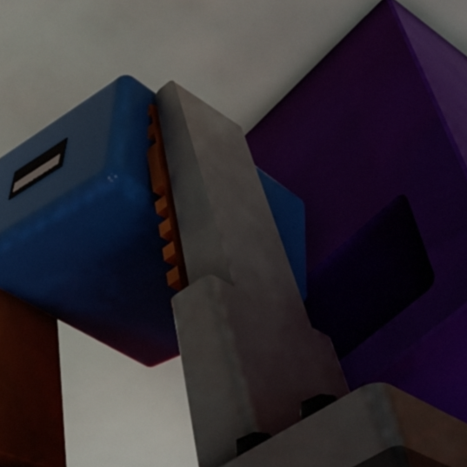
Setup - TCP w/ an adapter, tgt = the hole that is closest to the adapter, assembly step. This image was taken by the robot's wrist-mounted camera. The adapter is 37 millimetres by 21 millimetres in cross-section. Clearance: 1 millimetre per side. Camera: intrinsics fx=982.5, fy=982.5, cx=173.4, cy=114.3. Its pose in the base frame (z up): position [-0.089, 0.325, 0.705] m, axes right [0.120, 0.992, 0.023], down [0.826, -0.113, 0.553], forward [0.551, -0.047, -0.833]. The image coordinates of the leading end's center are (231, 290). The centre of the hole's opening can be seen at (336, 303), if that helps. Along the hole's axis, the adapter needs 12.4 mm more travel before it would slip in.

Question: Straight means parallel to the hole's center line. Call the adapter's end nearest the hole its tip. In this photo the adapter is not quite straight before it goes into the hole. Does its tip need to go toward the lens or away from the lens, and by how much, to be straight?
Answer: Toward the lens, 9°

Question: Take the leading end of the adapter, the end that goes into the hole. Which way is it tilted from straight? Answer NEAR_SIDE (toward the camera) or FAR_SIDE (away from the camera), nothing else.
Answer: FAR_SIDE

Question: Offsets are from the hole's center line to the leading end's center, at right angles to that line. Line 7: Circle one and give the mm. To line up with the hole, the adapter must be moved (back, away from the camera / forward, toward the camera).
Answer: Forward, toward the camera, 11 mm

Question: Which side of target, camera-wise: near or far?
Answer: Far.

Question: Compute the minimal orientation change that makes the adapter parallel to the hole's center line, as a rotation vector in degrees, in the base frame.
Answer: [4, -5, 6]

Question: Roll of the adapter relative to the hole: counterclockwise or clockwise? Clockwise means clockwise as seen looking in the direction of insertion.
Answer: Clockwise

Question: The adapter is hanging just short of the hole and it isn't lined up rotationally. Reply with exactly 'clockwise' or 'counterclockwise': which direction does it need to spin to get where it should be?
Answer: counterclockwise

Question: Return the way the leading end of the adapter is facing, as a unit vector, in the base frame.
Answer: [0.78, 0.62, -0.11]

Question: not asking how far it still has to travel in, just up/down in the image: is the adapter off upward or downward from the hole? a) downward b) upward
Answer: a

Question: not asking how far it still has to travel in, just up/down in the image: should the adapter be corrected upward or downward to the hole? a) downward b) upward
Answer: b

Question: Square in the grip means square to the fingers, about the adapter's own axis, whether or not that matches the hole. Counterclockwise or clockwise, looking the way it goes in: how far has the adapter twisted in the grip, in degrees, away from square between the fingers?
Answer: clockwise, 11 degrees

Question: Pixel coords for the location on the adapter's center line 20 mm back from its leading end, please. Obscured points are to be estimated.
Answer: (150, 239)

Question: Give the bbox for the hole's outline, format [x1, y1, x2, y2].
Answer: [254, 190, 437, 418]

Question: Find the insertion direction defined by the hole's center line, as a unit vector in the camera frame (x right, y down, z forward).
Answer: [0.78, 0.51, 0.36]

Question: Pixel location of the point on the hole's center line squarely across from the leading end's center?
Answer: (282, 270)

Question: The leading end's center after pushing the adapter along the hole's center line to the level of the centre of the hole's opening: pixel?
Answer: (284, 321)
